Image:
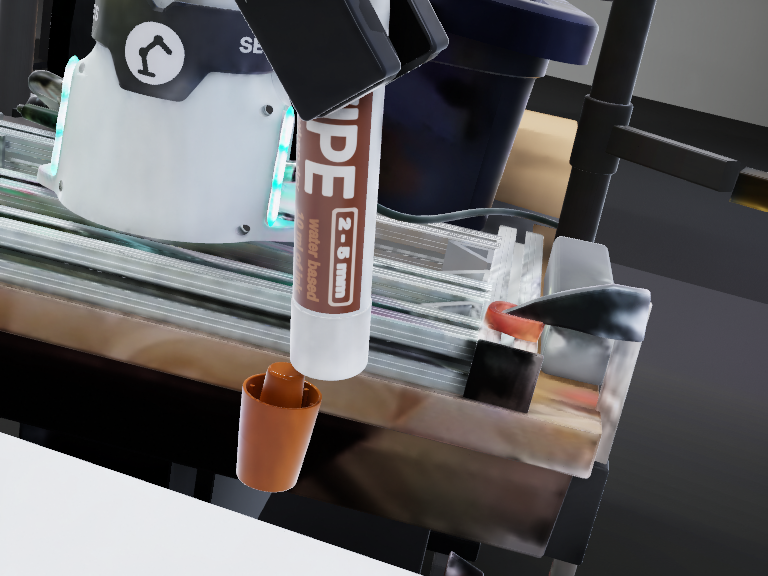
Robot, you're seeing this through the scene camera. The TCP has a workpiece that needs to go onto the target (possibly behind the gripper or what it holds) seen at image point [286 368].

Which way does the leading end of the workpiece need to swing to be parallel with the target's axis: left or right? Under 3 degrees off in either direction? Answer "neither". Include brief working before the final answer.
Leading end at (328, 359)
50 mm back along its center line: (338, 156)
If it were straight, that would be at (370, 149)
The difference has a component of 30.7 px left
At about 4.74 px/mm, that's 30.7 / 4.74 = 6.5 mm
Its upper end leans asin(6.5 / 50) = 7° that way, so its leading end points right
Answer: Left

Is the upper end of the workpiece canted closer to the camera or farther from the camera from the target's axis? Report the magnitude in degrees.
Closer, 9 degrees

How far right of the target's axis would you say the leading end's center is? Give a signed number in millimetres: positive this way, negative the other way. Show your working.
Leading end at (328, 359), target at (286, 368)
Gap along the axis ≈ 4.4 mm
Pushed straight on, it lands at (325, 376)
Its miss has a component of 39.4 px right
Scale that way ≈ 4.33 px/mm
Offset = 39.4 / 4.33 = 9.1 mm
Answer: 9.1
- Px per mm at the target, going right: 4.3
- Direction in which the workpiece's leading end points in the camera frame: [-0.06, 0.88, 0.48]
